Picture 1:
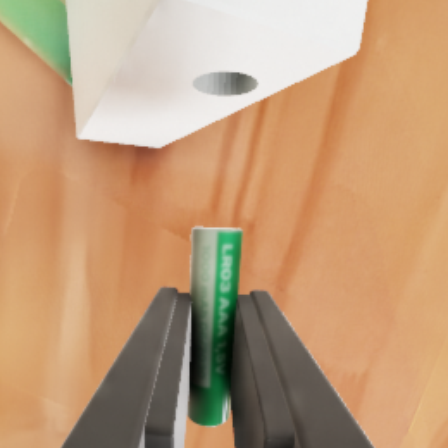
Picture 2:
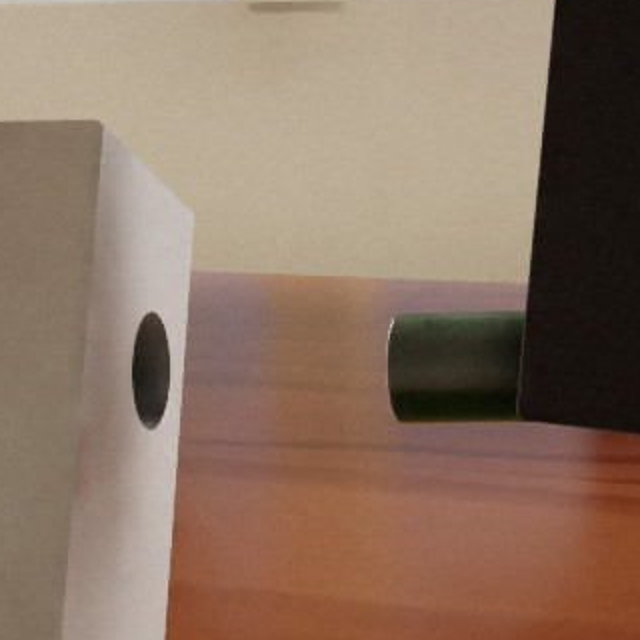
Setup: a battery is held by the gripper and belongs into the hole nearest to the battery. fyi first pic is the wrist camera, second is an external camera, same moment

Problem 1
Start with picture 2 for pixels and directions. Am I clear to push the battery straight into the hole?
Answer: Yes. It's lined up and straight, so guide it straight in.
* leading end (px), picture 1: (217, 227)
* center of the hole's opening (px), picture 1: (225, 84)
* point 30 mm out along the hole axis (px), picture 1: (215, 257)
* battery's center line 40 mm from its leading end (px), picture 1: (208, 403)
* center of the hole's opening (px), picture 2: (151, 370)
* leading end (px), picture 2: (395, 369)
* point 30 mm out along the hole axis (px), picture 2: (456, 374)
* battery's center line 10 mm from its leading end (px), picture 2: (500, 366)
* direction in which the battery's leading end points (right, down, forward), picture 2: [-0.98, 0.02, 0.18]
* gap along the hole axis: 24.2 mm
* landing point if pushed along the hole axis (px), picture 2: (151, 366)
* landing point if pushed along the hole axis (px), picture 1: (224, 83)
